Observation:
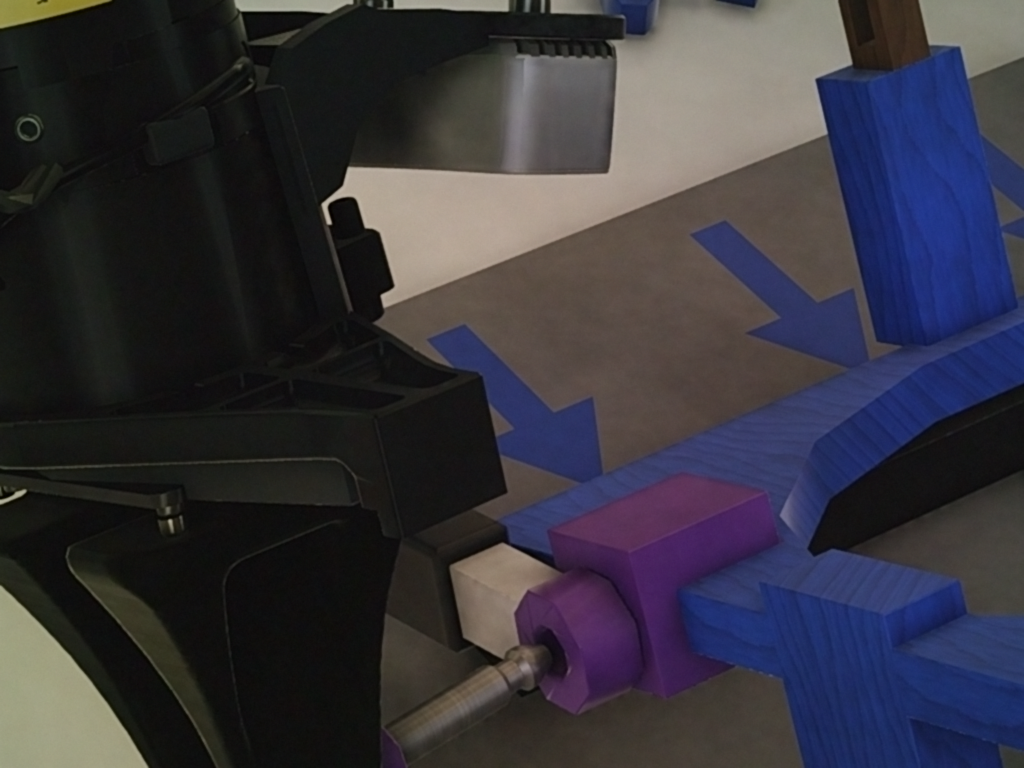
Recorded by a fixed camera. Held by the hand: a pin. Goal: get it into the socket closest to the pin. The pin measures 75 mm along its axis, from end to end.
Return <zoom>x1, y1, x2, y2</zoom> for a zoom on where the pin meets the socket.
<zoom>410, 568, 610, 768</zoom>
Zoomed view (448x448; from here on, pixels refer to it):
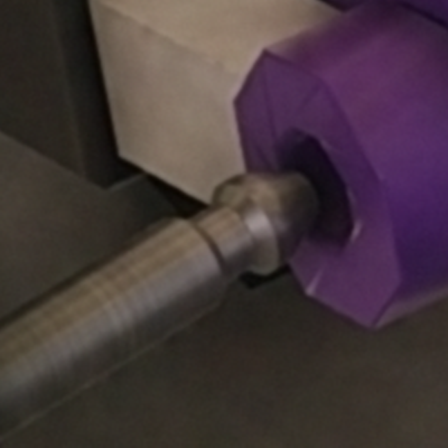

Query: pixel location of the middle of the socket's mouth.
[316, 188]

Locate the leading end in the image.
[303, 192]

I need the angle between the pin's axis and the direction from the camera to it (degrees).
61 deg

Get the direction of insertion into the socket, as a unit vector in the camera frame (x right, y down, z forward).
[0.82, -0.36, 0.45]

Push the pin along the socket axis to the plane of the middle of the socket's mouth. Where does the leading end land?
[315, 186]

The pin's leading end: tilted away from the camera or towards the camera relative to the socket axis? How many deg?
away, 4 deg

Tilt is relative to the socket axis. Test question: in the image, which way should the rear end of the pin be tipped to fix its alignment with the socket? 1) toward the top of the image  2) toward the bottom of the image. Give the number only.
1

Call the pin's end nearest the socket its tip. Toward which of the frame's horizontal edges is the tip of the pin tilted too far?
Toward the top edge

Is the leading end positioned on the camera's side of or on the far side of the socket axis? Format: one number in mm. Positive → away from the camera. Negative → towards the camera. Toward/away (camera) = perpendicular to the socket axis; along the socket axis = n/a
0
